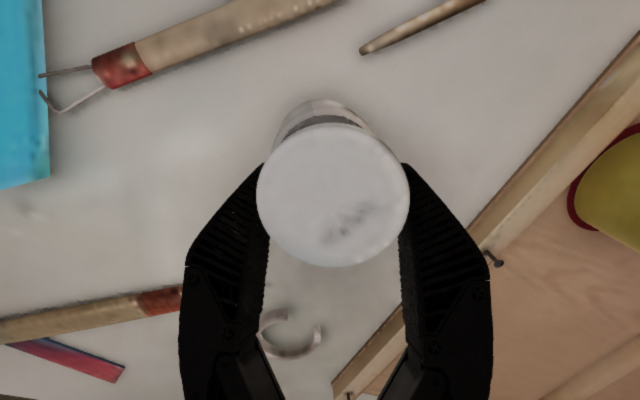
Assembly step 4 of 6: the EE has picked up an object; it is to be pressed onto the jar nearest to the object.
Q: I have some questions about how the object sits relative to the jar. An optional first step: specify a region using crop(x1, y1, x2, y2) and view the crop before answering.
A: crop(220, 10, 460, 250)
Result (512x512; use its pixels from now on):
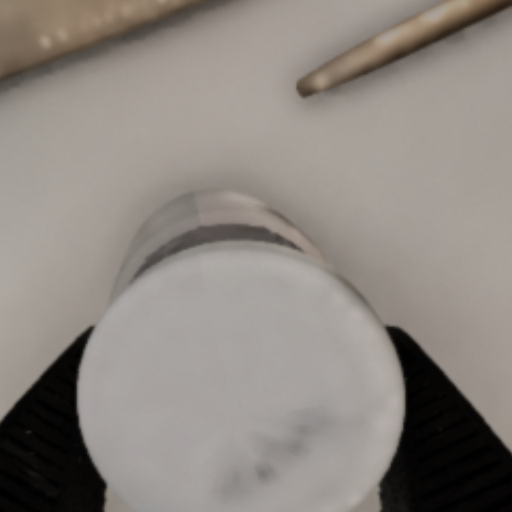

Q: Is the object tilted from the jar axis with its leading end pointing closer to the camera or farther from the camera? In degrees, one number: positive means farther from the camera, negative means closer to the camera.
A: +4.8

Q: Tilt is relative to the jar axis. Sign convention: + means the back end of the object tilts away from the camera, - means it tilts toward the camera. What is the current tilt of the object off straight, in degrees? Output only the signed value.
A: -4.8
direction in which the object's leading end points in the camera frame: [0.09, -0.41, 0.91]
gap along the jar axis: 20 mm

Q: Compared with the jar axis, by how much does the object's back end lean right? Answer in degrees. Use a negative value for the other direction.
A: -7.5
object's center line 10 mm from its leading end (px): [236, 418]

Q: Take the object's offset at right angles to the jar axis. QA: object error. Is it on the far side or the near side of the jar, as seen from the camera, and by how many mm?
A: Far side, 2 mm

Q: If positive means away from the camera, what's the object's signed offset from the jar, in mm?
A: +2 mm
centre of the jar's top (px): [230, 348]
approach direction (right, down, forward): [-0.06, -0.45, 0.89]
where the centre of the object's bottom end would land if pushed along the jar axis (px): [230, 357]
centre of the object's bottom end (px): [239, 396]
